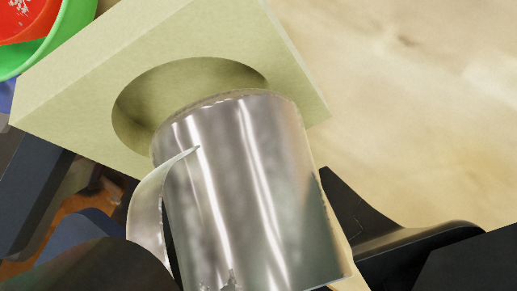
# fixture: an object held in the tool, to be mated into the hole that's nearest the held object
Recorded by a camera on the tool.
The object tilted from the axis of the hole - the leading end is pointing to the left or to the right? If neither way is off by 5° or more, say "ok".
ok
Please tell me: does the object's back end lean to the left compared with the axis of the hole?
no
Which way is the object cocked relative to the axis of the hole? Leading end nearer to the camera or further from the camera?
nearer
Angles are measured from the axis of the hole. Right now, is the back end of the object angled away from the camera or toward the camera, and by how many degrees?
Away from the camera, 9 degrees
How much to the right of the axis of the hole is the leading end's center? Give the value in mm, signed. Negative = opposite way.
12.2
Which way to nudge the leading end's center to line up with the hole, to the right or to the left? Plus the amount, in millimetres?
left, 12.2 mm
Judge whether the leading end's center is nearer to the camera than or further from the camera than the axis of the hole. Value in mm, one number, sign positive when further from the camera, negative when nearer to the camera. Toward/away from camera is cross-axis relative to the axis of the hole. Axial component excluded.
4.6
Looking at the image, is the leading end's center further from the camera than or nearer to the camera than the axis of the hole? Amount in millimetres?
further, 4.6 mm
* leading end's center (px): (224, 127)
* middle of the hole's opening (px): (198, 119)
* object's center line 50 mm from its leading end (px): (252, 221)
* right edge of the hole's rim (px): (275, 103)
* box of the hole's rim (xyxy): [111, 56, 274, 162]
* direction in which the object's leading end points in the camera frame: [-0.29, -0.87, 0.40]
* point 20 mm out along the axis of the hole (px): (204, 151)
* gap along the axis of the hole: 5.3 mm
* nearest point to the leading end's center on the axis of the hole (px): (199, 127)
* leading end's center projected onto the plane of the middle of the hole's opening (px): (222, 119)
